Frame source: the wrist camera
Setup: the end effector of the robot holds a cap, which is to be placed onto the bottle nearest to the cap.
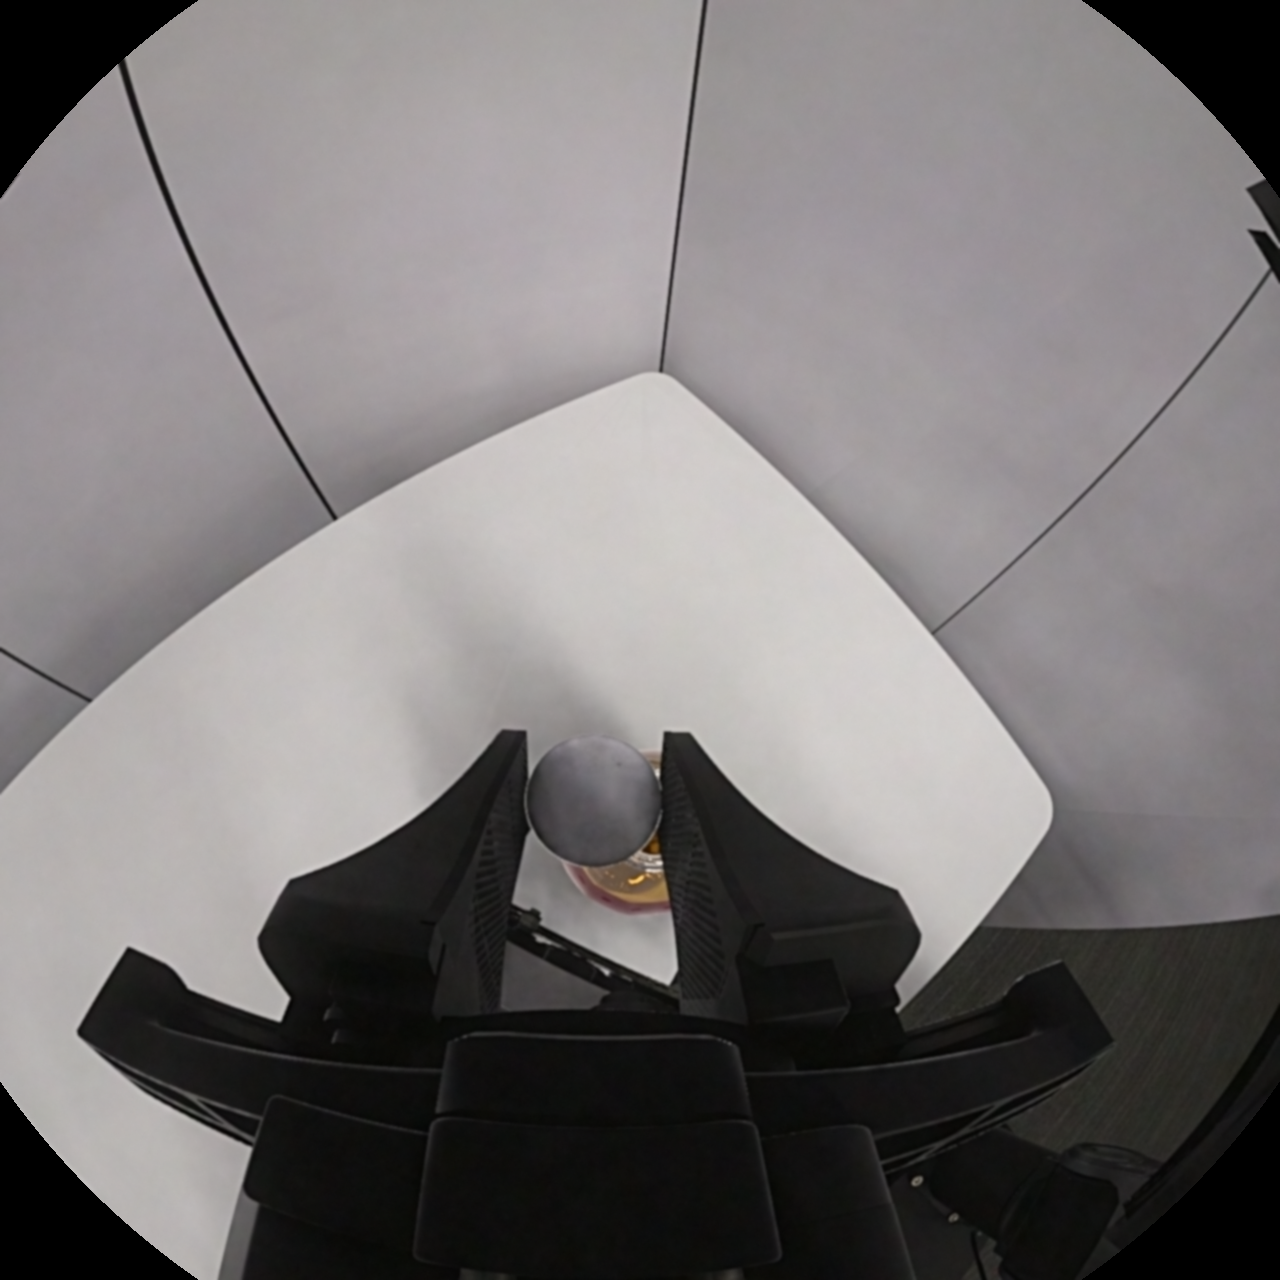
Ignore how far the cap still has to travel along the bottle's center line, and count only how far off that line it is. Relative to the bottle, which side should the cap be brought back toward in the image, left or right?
Right

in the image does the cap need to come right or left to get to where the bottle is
right
